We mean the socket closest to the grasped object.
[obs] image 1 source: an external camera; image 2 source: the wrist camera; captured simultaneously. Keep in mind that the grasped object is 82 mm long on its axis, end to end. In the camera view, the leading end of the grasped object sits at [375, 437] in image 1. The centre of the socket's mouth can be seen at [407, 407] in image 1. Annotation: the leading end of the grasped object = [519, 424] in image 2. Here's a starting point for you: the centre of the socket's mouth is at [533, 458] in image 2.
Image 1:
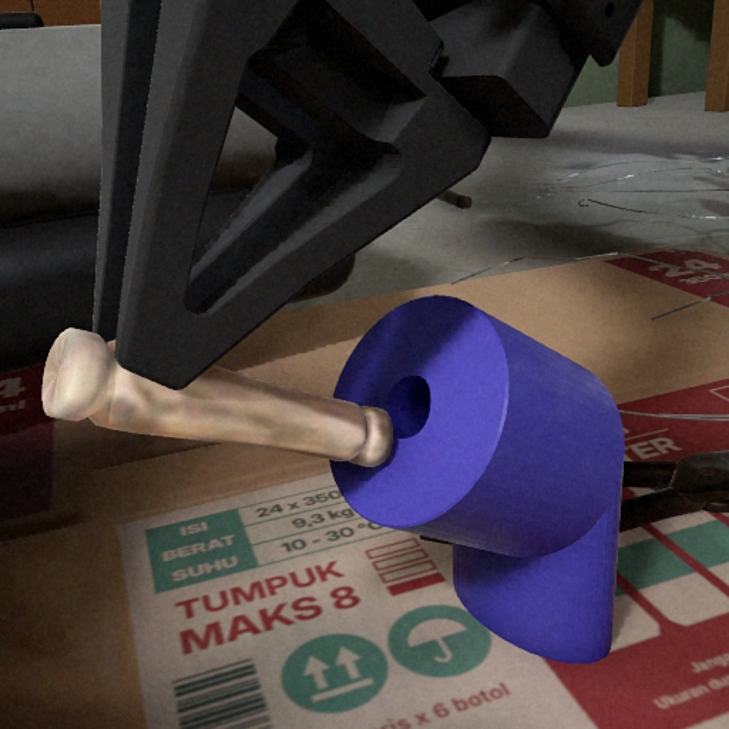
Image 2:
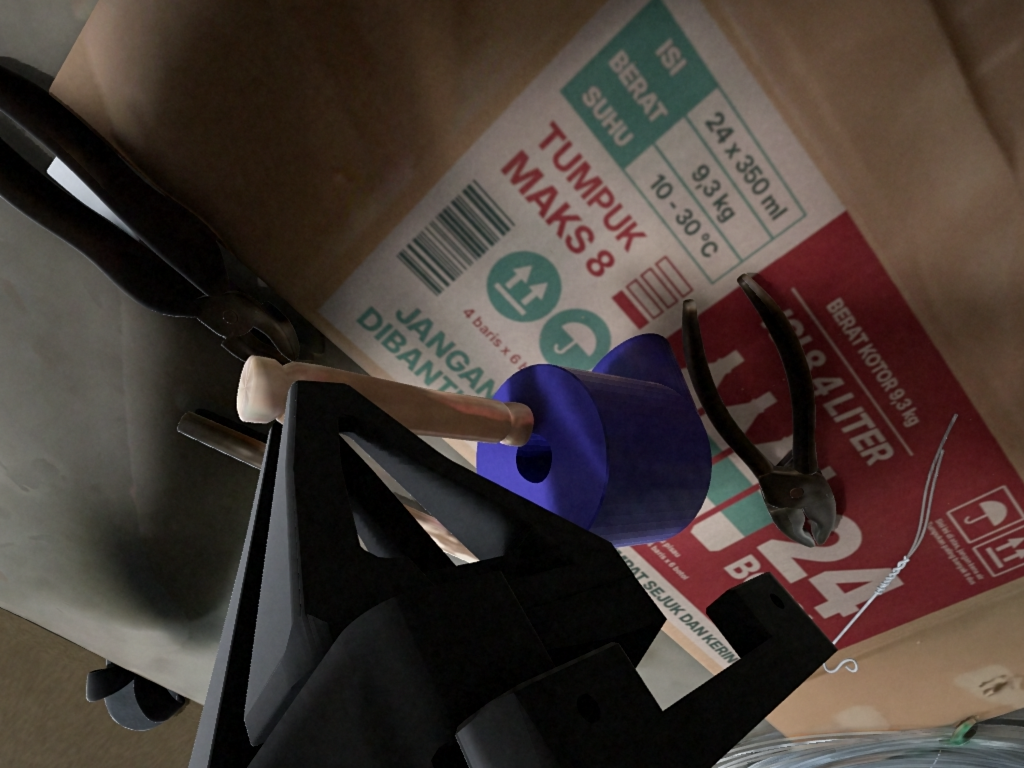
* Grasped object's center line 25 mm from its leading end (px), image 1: [298, 421]
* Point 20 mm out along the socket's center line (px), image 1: [350, 385]
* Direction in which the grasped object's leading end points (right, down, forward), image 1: [0.72, 0.21, 0.66]
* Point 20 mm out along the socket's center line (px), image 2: [483, 456]
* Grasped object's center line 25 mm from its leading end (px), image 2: [453, 415]
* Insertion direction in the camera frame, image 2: [0.75, 0.10, 0.65]
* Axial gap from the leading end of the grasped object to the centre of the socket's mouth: 2.2 mm
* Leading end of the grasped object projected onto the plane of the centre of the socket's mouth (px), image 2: [525, 425]
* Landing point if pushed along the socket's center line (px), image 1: [381, 439]
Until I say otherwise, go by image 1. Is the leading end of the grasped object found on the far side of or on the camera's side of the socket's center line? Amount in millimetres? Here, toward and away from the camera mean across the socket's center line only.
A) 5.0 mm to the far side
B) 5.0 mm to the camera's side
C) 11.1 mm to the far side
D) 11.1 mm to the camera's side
A
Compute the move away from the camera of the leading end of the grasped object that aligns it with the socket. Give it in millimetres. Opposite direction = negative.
-5.0
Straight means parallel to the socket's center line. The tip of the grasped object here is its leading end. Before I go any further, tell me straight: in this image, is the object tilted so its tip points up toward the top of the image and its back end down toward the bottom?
Yes
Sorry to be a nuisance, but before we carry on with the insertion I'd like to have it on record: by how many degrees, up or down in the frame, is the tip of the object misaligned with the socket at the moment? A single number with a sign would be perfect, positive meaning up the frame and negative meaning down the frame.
+5°
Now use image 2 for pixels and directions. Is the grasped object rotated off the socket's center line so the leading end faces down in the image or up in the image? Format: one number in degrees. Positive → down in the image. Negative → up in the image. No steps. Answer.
3
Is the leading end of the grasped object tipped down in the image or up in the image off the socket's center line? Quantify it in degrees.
3° down
